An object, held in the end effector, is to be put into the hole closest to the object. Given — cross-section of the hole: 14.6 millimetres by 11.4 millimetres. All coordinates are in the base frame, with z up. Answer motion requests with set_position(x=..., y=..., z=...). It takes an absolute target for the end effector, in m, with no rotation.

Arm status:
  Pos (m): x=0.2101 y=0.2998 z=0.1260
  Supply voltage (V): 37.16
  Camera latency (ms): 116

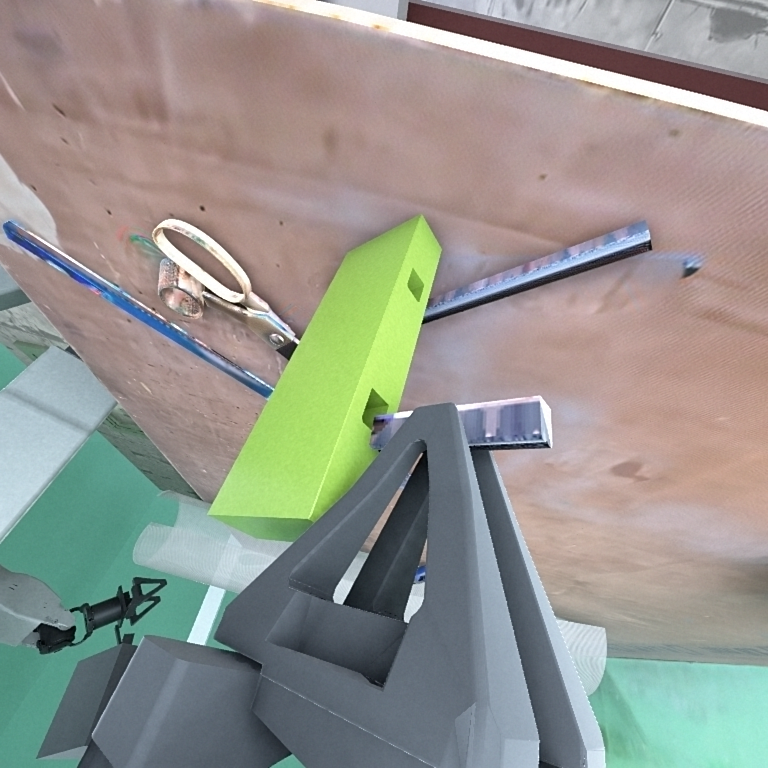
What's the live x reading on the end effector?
0.2101
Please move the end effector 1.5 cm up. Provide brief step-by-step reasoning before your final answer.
Now at x=0.2101 y=0.2998 z=0.1260
Move by x=0.0000 y=0.0000 z=0.0150
x: 0.2101 + 0.0000 = 0.2101
y: 0.2998 + 0.0000 = 0.2998
z: 0.1260 + 0.0150 = 0.1410
=> set_position(x=0.2101, y=0.2998, z=0.1410)
